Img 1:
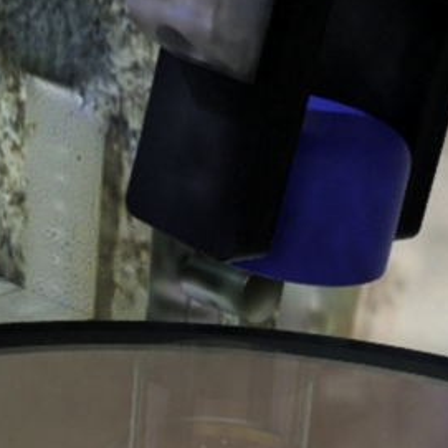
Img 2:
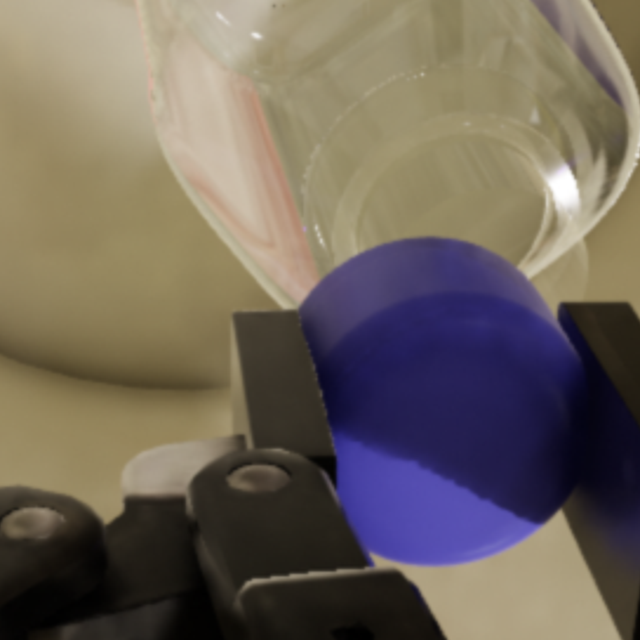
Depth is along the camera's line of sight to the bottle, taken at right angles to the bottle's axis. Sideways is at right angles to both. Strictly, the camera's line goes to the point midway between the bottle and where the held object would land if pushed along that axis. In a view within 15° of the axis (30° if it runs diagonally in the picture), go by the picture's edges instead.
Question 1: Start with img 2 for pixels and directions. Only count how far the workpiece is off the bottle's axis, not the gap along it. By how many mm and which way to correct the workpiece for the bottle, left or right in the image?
10.9 mm right

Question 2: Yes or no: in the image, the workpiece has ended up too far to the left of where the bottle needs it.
Yes

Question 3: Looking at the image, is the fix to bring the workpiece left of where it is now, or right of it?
The fix is to bring it right.

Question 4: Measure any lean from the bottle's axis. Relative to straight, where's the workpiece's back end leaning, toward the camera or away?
It's leaning toward the camera.

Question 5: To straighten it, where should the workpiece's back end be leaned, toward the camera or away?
It should be leaned away from the camera.

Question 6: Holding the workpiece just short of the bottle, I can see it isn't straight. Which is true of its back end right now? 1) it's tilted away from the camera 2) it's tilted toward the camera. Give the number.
2
